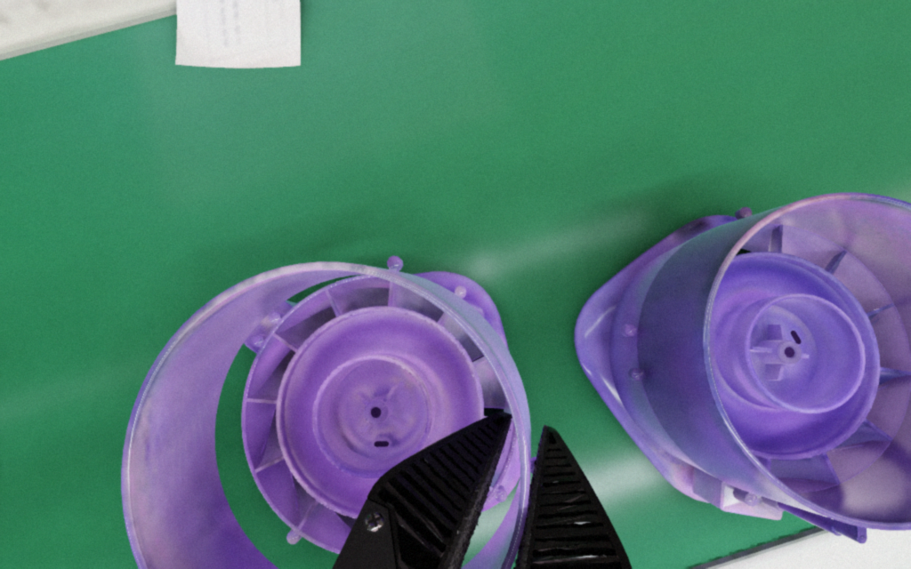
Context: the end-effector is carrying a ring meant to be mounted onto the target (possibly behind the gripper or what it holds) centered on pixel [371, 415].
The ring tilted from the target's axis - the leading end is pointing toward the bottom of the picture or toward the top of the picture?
Up
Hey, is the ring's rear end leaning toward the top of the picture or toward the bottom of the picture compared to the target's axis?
Down
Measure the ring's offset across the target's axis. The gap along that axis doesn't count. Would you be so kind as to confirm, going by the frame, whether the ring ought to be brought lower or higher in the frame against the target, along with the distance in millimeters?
Higher, 4 mm
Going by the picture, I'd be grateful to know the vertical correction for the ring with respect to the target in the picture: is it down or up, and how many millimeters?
Up, 4 mm
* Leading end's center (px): [366, 430]
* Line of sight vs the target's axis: 13°
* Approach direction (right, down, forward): [0.01, 0.15, 0.99]
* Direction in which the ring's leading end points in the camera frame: [0.07, 0.10, 0.99]
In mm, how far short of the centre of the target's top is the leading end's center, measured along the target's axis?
Hard to tell from nearly end-on: probably 8 to 29 mm. A look from the side would settle it.
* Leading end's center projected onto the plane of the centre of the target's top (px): [371, 425]
